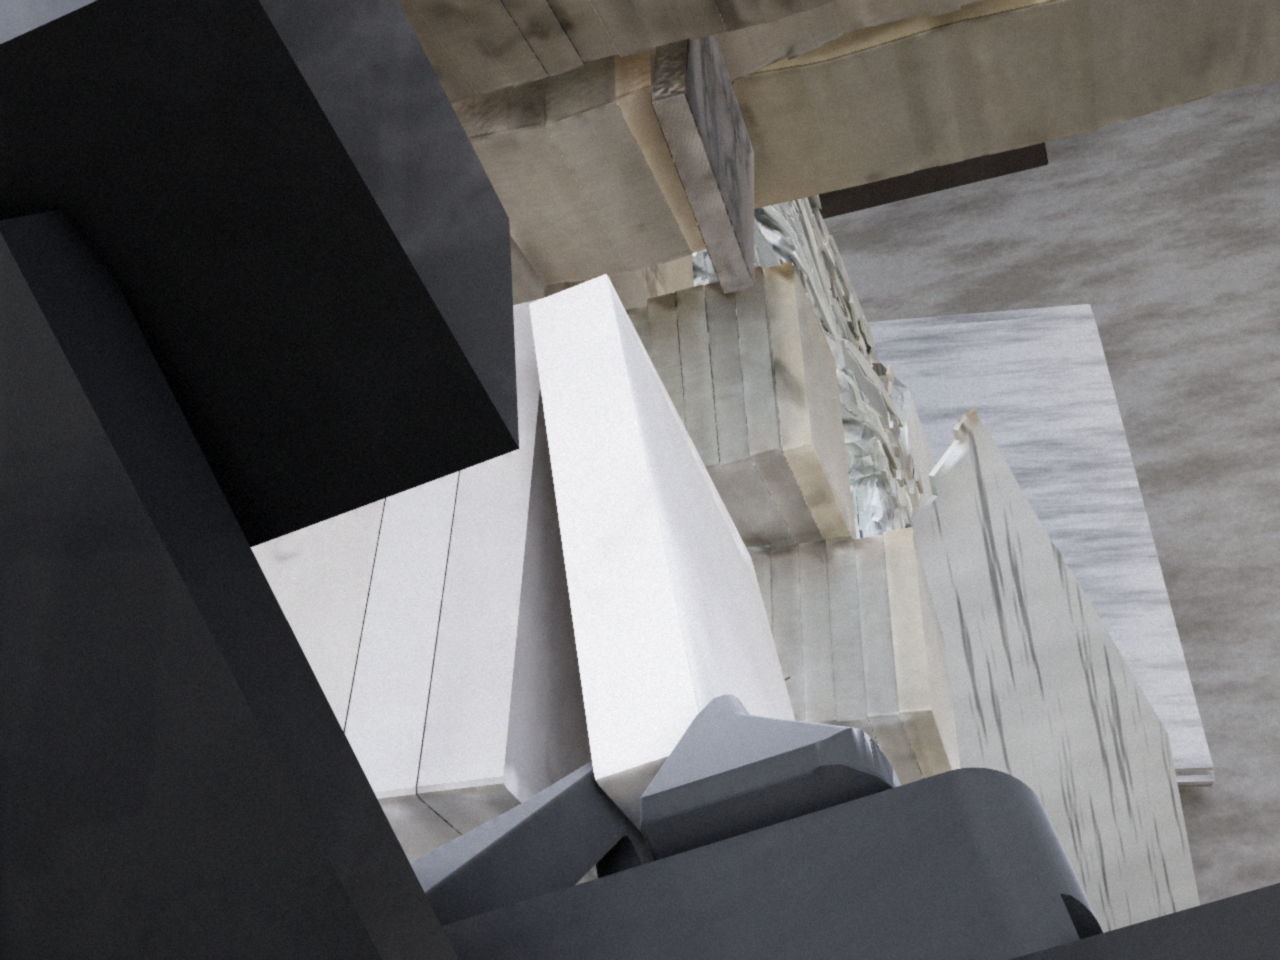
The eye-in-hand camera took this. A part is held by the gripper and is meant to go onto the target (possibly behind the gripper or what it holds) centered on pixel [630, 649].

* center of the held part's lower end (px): [658, 648]
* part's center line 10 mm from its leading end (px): [710, 630]
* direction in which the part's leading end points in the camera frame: [-0.93, 0.33, 0.16]
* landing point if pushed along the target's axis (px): [592, 657]
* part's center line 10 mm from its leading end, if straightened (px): [711, 640]
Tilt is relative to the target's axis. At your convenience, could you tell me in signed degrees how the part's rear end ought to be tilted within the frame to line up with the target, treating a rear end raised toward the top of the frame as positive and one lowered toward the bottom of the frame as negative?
-10°
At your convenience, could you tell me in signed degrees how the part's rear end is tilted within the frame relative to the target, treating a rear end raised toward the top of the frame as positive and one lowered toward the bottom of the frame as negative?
+10°
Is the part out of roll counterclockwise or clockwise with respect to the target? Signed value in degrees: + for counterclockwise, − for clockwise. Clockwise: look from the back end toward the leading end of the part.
-1
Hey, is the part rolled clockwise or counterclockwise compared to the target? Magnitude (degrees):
clockwise, 1°
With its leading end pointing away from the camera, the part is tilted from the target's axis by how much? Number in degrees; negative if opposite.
-6
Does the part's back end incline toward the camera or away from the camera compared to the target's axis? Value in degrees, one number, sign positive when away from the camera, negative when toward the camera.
6
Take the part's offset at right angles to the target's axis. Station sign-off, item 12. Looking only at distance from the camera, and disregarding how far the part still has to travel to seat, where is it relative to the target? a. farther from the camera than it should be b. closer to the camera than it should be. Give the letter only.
b
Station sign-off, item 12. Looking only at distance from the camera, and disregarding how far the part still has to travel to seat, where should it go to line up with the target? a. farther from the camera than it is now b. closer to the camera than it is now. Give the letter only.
a
